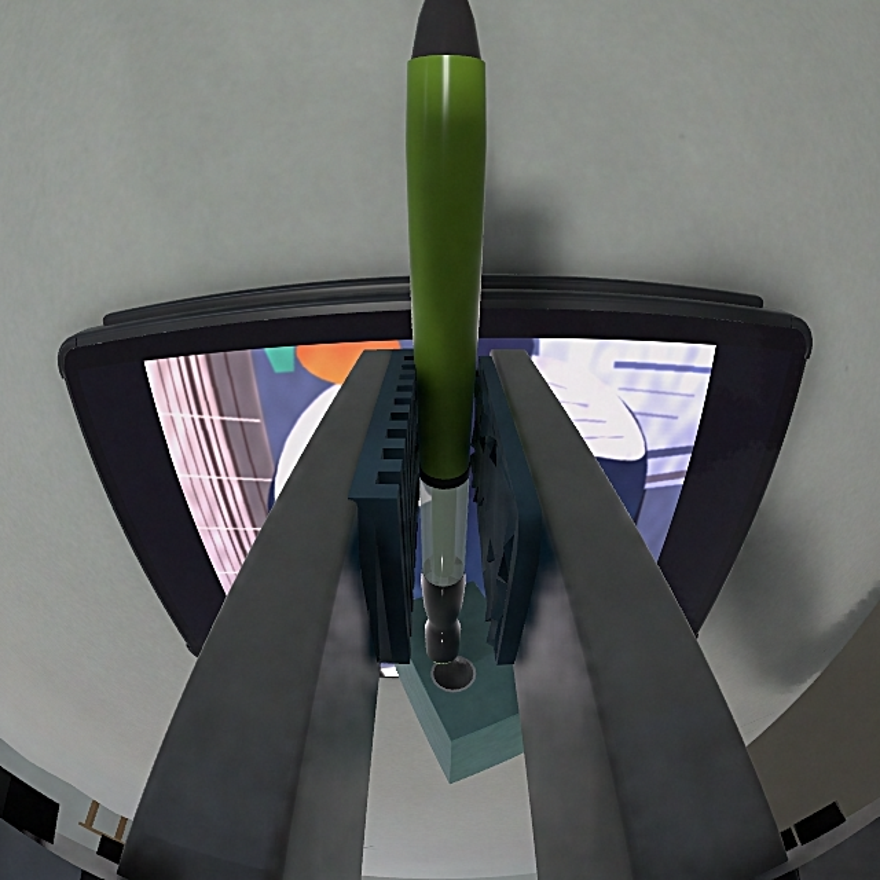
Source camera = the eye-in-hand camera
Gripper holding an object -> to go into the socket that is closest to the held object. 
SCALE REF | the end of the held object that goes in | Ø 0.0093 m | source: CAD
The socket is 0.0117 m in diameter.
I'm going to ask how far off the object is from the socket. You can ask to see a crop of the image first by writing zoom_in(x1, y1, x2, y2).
zoom_in(340, 550, 520, 730)
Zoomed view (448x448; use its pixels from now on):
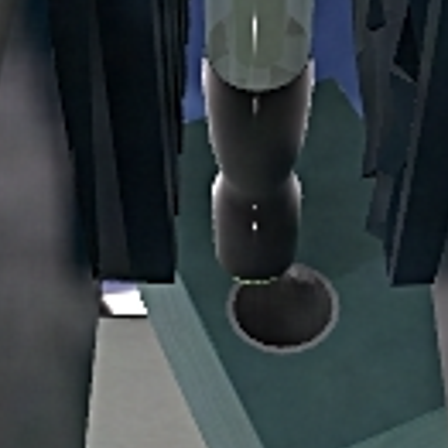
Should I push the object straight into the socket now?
No. Swing the object's tail end 8° to the far side, pivoting on its leading end. Move the object 3 mm right and 3 mm to the near side. Then push it straight in.
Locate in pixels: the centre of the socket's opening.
[283, 306]
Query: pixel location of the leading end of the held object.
[256, 252]
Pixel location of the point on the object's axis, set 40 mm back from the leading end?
[258, 50]
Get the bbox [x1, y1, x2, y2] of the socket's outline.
[233, 266, 332, 347]
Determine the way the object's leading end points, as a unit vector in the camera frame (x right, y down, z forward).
[0.00, 0.80, 0.60]
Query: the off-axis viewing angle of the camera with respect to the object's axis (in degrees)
26°
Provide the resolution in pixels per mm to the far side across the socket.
6.9
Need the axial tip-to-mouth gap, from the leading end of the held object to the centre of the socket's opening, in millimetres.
8 mm
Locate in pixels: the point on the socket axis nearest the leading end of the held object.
[284, 271]
